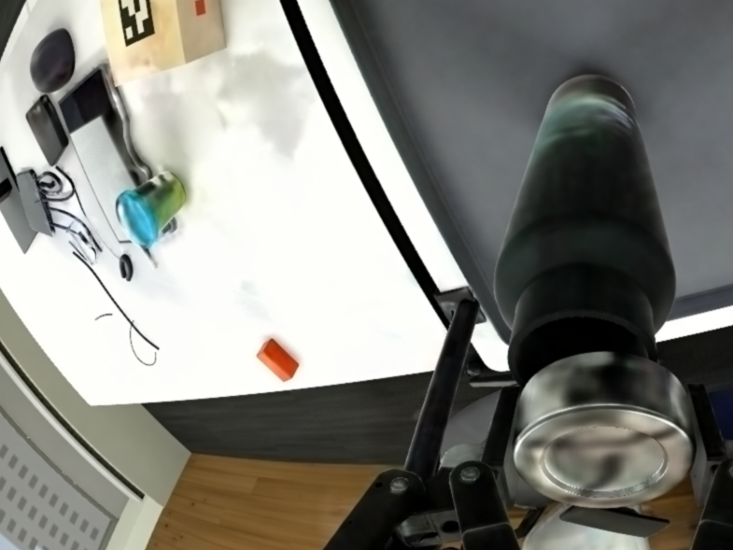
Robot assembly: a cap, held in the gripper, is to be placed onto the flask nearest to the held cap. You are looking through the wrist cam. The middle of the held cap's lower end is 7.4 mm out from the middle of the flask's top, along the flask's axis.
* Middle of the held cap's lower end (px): (603, 412)
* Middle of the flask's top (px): (582, 366)
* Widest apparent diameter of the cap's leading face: 169 px
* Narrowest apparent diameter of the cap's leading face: 110 px
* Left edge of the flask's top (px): (506, 364)
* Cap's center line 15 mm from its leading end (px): (604, 448)
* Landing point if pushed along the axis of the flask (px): (603, 395)

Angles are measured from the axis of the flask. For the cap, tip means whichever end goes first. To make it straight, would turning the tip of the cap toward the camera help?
Yes

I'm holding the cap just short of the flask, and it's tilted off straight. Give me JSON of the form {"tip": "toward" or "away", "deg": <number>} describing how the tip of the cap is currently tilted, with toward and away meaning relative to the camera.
{"tip": "away", "deg": 5}

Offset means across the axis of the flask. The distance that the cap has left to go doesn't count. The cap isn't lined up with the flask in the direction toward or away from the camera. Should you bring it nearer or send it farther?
Nearer

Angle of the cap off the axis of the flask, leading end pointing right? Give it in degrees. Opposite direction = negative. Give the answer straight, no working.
0
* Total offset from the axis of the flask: 17 mm
